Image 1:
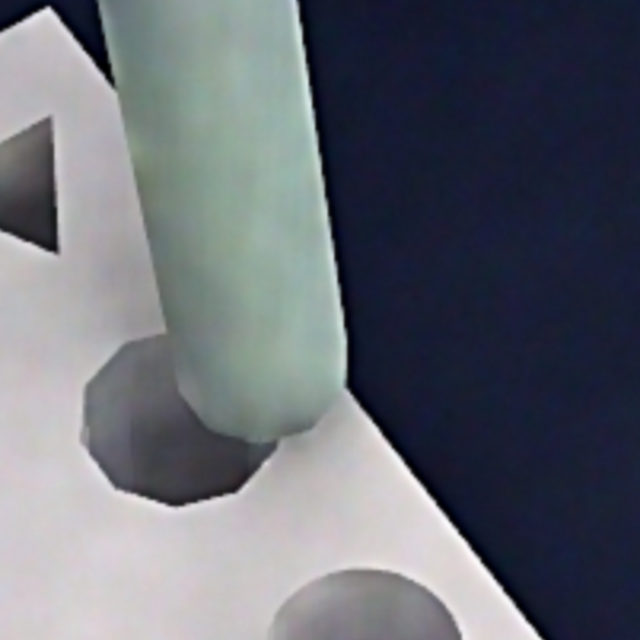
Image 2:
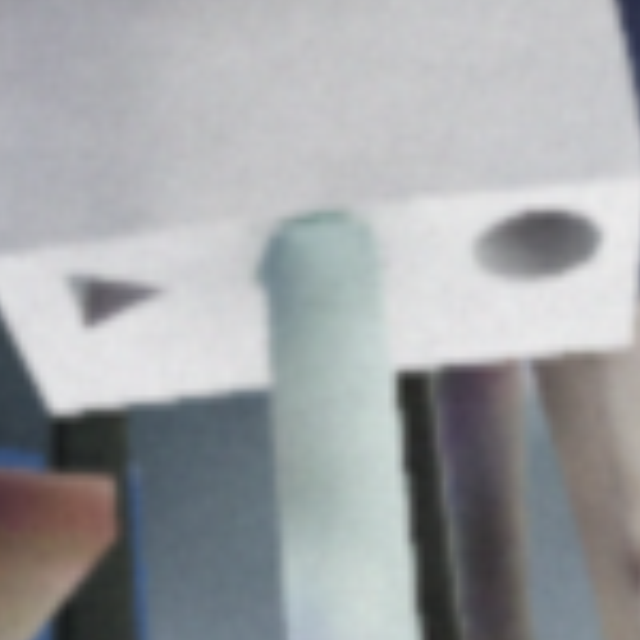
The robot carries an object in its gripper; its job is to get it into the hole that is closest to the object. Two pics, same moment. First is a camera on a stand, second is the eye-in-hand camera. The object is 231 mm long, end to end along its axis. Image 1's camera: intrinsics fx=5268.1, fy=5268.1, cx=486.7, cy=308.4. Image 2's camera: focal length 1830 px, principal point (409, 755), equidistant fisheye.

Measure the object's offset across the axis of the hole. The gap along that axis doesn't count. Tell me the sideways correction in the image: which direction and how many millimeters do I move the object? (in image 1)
Left, 6.2 mm
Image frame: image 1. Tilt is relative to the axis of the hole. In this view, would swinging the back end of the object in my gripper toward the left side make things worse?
Yes
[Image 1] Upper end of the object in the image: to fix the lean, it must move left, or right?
right
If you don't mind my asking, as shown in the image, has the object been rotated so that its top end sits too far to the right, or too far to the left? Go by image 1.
Its top end sits 4° too far to the left.
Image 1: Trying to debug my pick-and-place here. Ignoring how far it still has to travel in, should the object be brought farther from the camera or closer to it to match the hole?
Closer
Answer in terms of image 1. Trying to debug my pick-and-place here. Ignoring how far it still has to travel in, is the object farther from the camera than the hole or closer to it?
Farther
